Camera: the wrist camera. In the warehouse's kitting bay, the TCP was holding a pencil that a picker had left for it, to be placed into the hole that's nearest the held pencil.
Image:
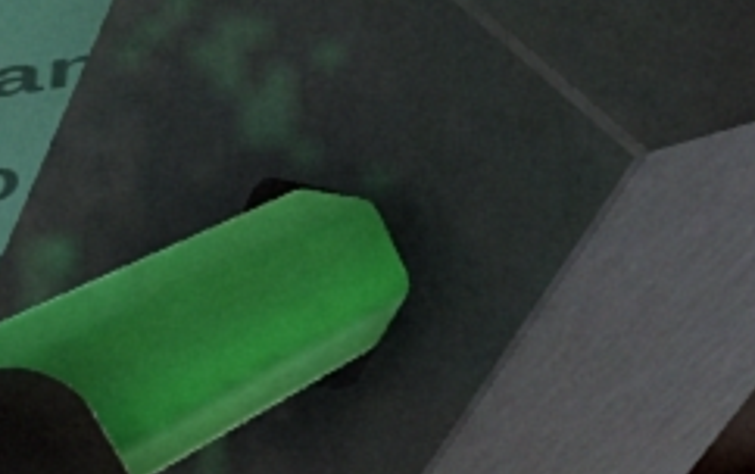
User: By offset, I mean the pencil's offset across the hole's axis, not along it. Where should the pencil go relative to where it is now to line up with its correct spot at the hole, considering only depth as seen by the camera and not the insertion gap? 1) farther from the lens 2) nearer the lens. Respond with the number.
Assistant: 1
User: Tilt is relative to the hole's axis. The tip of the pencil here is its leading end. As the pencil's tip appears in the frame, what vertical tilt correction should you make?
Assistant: Tip tilted down
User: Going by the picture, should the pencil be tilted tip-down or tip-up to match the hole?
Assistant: tip-down
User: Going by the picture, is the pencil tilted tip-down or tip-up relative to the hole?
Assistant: tip-up
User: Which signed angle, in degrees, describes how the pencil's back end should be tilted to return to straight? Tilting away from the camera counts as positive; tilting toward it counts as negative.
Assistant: +4°
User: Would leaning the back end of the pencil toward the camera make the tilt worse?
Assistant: Yes
